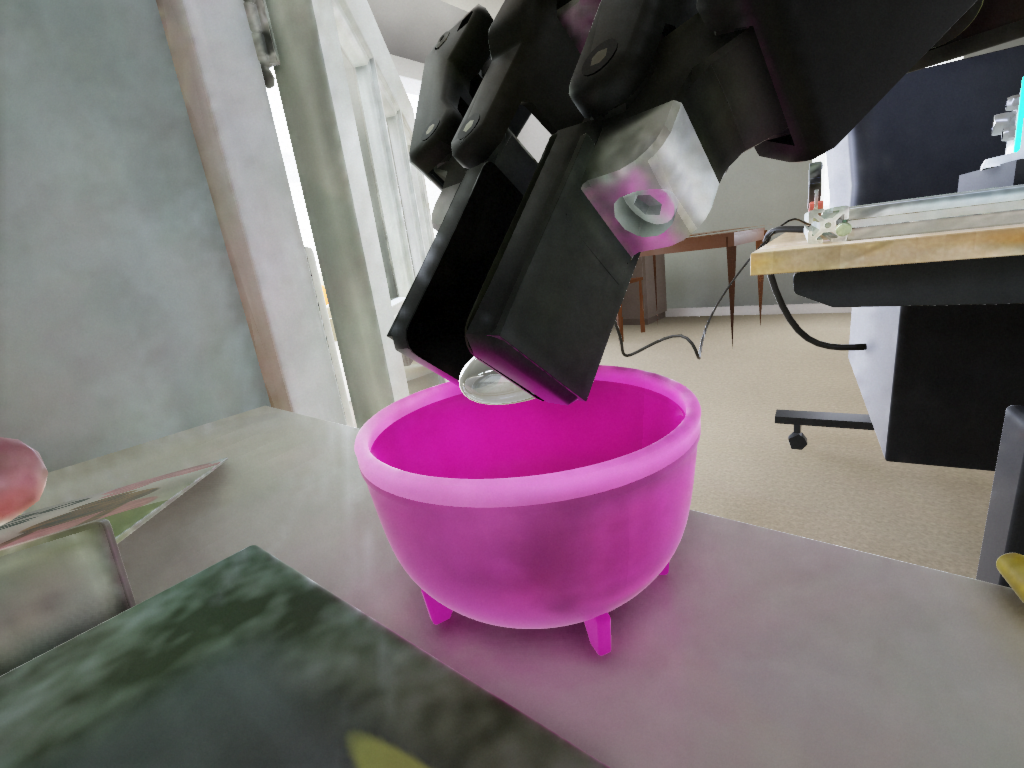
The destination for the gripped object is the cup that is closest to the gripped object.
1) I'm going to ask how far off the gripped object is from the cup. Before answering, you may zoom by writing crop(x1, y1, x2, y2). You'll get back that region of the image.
crop(160, 188, 740, 768)
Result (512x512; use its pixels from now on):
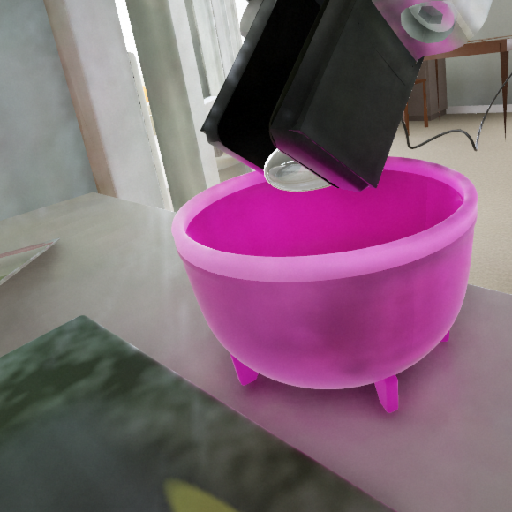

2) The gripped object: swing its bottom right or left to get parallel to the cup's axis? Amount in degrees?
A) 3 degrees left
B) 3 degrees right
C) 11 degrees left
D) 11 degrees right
A

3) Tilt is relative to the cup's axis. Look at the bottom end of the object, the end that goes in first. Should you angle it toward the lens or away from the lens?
toward

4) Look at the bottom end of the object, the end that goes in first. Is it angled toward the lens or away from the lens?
away
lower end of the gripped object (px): (315, 177)
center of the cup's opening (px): (320, 192)
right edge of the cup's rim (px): (456, 175)
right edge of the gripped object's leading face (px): (361, 169)
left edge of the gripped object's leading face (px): (270, 186)
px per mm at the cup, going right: 4.9
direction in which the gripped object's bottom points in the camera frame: [0.19, 0.94, 0.29]
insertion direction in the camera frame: [0.13, 0.96, 0.26]
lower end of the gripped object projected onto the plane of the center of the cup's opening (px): (317, 193)
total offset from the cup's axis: 0.7 mm
